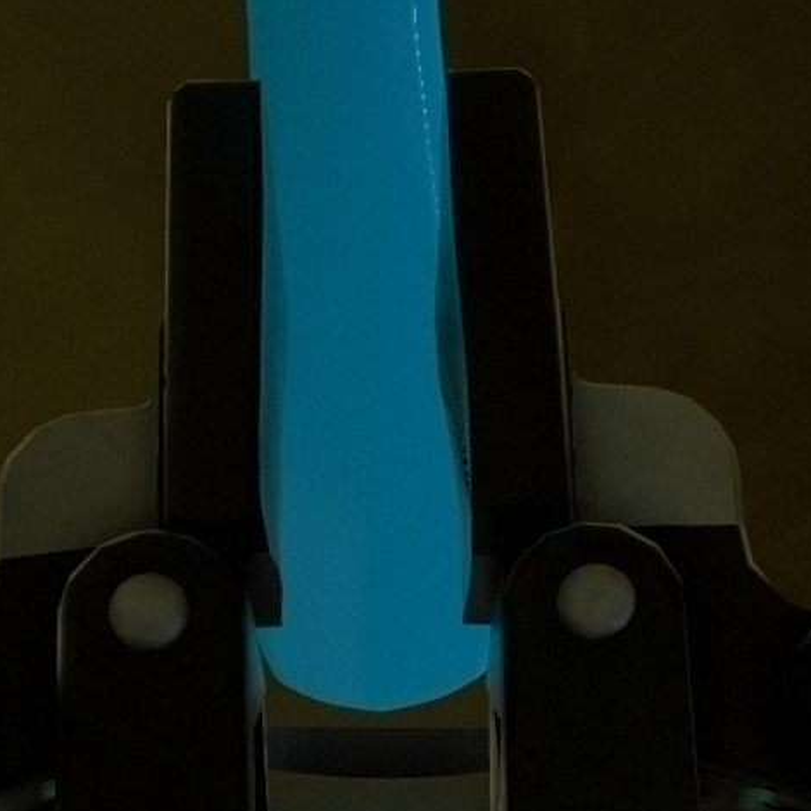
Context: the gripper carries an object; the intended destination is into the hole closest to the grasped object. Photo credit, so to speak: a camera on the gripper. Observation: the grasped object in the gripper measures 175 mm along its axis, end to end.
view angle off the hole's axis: 47 degrees

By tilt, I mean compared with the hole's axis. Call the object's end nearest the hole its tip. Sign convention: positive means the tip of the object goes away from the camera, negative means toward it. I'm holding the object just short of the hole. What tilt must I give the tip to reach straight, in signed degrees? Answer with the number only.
-10

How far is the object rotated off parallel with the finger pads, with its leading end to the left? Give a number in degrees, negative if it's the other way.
-1
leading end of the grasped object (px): (382, 696)
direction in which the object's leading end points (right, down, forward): [0.02, 0.74, 0.68]
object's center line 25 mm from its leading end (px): (372, 535)
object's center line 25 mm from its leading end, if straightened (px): (387, 508)
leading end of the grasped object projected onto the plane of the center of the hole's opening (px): (381, 755)
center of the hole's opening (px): (383, 752)
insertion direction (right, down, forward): [-0.04, 0.84, 0.54]
